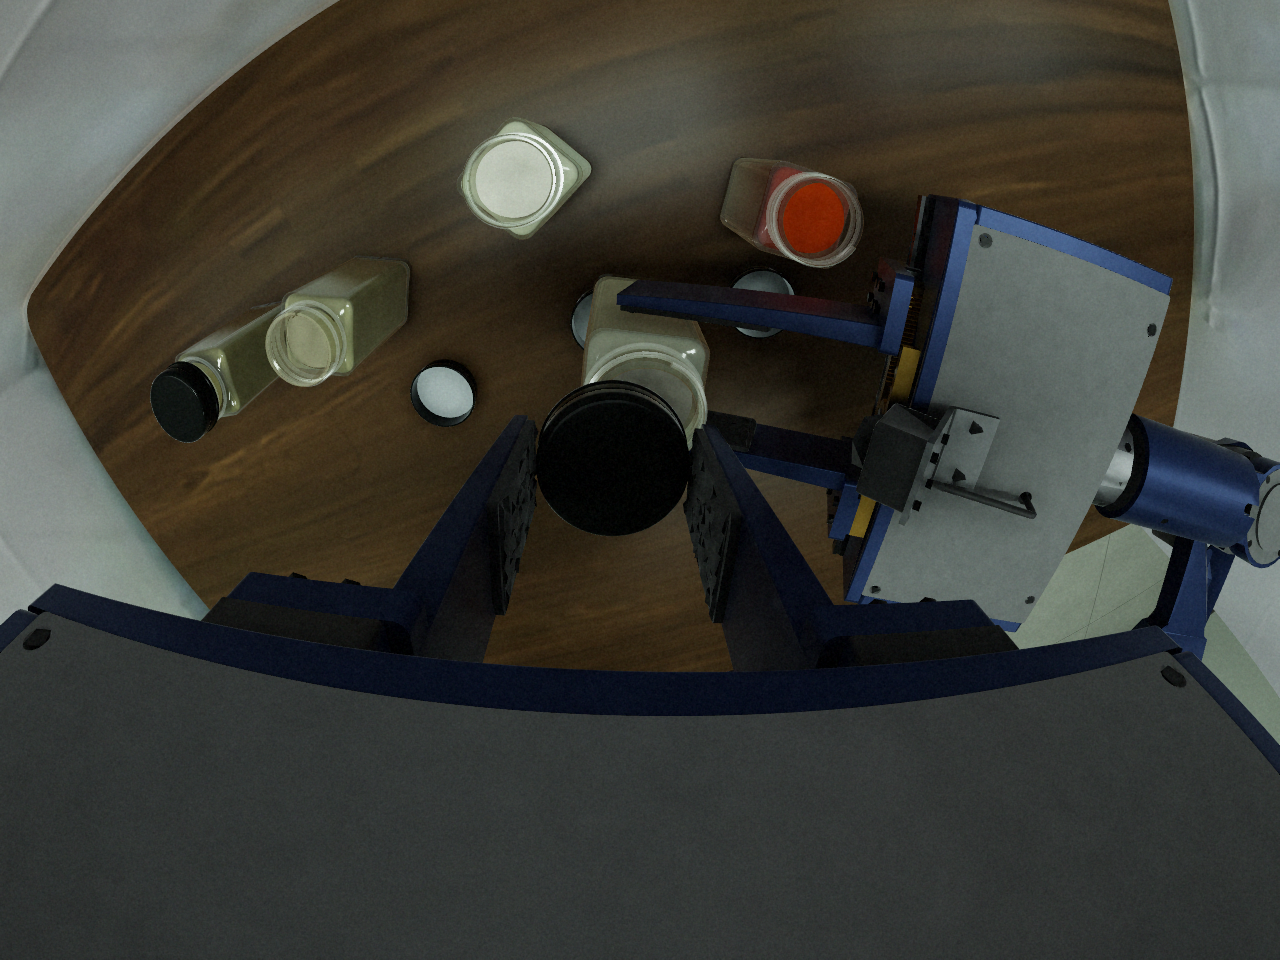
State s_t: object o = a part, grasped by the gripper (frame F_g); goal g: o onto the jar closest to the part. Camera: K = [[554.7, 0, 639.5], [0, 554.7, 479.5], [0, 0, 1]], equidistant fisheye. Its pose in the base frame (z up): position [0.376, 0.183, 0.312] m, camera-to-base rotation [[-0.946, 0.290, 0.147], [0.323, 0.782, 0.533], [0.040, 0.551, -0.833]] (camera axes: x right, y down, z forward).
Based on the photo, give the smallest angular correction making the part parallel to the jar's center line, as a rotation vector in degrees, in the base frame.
[-10, 4, 0]

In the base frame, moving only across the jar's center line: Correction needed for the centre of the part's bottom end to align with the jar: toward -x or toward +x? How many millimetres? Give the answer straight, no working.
10.3 mm -x

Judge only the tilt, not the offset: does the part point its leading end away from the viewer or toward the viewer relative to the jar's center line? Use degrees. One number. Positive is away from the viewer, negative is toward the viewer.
+10

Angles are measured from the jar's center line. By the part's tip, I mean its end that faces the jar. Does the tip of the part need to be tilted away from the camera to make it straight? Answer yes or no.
no

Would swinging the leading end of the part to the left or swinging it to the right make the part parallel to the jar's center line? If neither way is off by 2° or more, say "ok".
ok

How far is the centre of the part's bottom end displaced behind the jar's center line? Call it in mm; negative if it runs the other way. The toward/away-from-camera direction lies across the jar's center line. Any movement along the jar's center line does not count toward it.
+3.2

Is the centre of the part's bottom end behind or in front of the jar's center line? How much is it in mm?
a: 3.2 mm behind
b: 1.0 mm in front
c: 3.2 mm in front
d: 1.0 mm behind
a

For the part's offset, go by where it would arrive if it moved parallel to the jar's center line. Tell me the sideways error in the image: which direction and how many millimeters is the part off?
Left, 9.7 mm

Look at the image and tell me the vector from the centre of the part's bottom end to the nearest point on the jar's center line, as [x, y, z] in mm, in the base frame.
[-10.3, -0.2, 0.0]

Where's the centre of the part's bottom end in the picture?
(612, 452)

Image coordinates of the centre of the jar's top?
(645, 419)

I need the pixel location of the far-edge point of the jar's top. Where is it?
(646, 471)

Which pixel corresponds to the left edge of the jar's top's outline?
(584, 422)

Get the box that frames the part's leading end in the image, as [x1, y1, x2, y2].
[538, 379, 687, 519]

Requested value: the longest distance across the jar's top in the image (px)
121

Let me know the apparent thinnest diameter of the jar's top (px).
107

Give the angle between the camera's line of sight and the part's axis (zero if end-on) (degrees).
20

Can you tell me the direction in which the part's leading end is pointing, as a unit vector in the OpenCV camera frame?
[-0.05, -0.39, 0.92]

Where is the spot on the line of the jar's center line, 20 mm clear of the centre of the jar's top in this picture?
(649, 454)

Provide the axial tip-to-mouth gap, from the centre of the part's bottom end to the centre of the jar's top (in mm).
12.8

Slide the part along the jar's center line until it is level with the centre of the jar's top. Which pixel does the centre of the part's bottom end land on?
(612, 430)
